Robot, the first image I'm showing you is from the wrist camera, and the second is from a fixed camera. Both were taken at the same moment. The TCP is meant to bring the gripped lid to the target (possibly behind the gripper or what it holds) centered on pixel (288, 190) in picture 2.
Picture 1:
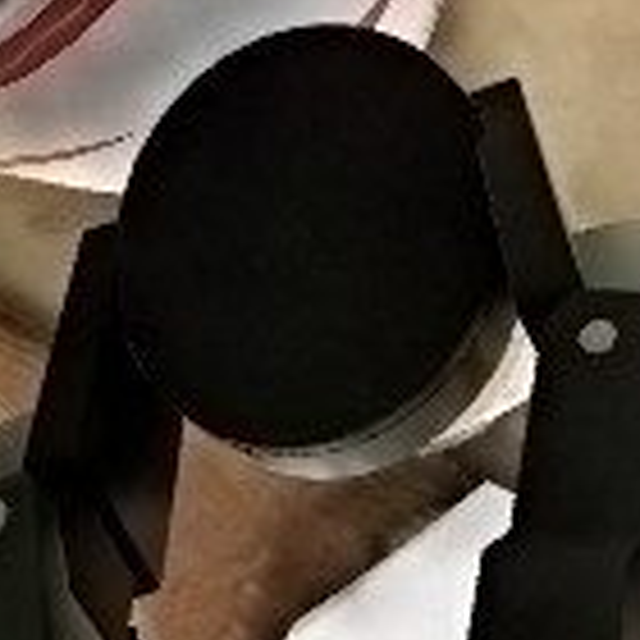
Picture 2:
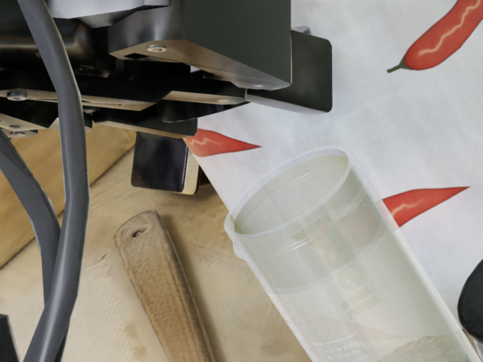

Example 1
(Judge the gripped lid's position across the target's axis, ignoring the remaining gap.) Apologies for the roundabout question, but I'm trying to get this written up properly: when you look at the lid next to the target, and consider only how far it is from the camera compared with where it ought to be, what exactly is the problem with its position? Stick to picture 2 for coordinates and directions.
It's too close to the camera

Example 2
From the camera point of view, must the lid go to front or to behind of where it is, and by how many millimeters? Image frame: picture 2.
To behind, 2 mm

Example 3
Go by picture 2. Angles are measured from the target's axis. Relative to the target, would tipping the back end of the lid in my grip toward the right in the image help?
No

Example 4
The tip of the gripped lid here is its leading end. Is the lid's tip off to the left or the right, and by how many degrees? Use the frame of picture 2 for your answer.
The left, 14°

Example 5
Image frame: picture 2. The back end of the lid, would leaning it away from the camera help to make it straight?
No

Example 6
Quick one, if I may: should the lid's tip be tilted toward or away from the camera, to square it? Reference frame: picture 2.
Away

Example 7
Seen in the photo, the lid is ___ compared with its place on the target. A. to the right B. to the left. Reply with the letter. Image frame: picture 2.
A

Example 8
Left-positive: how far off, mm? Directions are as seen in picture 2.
-4 mm

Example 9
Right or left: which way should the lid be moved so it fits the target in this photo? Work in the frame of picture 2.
left
